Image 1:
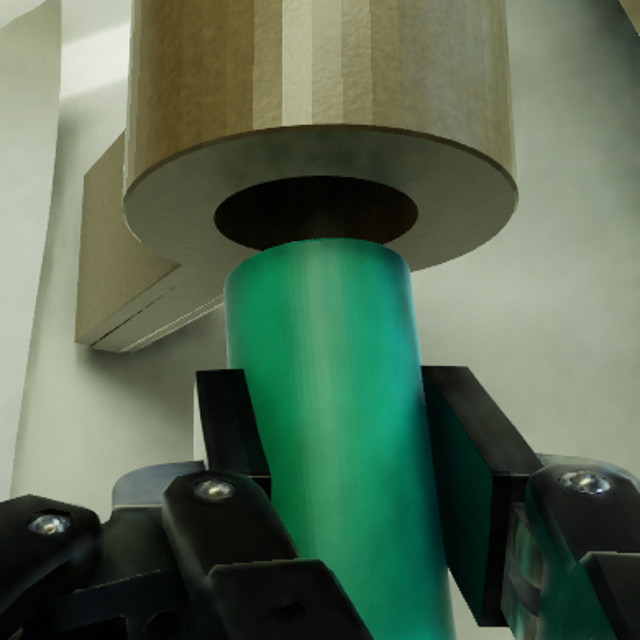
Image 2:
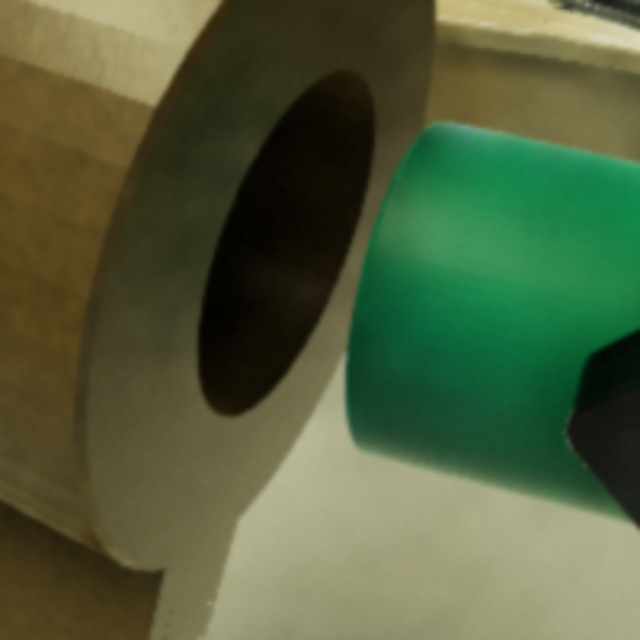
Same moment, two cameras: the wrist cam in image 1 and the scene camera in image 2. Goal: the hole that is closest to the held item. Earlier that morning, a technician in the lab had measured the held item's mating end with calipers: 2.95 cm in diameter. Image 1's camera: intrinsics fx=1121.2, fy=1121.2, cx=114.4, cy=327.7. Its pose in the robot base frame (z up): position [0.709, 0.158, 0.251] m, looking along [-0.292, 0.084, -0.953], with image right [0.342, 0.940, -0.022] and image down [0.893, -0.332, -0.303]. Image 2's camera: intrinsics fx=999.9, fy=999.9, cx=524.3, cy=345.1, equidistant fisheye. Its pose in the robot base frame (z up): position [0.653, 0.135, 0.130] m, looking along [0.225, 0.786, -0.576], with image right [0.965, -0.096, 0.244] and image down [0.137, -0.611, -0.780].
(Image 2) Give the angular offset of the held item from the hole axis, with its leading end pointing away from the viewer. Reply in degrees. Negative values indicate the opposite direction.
1

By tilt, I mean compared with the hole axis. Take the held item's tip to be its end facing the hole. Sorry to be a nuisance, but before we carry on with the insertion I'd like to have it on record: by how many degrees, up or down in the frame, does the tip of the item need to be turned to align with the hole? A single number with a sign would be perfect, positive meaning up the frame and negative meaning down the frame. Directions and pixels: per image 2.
+7°

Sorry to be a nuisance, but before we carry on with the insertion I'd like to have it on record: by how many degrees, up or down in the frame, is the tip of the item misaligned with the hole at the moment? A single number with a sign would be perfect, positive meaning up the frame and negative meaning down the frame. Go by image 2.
-7°
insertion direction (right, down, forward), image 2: [-0.93, -0.36, 0.09]
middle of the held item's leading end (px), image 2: (404,288)
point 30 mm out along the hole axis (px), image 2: (614,369)
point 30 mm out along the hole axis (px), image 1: (316,398)
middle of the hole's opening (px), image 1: (314,219)
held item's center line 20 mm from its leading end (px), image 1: (327,398)
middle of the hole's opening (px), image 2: (294,246)
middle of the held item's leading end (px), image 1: (315,280)
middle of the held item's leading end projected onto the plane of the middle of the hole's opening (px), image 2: (295,246)
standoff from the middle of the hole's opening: 10.7 mm
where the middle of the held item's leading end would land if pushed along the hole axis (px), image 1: (314,219)
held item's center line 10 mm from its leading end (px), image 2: (516,314)
